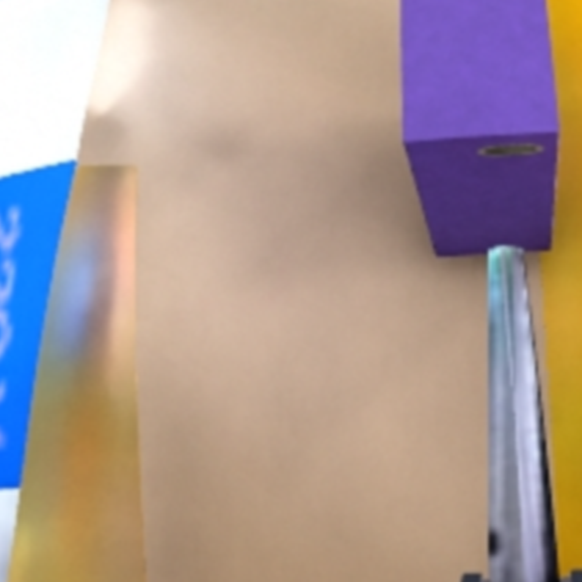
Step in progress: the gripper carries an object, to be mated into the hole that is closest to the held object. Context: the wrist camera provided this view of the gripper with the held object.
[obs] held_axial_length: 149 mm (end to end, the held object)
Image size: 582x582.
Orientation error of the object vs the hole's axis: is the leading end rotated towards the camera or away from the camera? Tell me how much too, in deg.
Towards, 4.8 degrees
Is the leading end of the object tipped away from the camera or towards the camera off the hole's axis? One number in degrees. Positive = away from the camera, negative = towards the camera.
-4.8
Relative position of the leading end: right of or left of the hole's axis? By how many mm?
Left, 2.7 mm
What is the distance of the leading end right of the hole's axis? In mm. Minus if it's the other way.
-2.7
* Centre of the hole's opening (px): [510, 150]
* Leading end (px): [505, 246]
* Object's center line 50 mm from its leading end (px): [518, 468]
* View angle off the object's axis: 72.0 degrees
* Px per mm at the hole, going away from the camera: 2.0
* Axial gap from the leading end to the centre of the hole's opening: 24.8 mm
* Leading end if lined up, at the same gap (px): [517, 245]
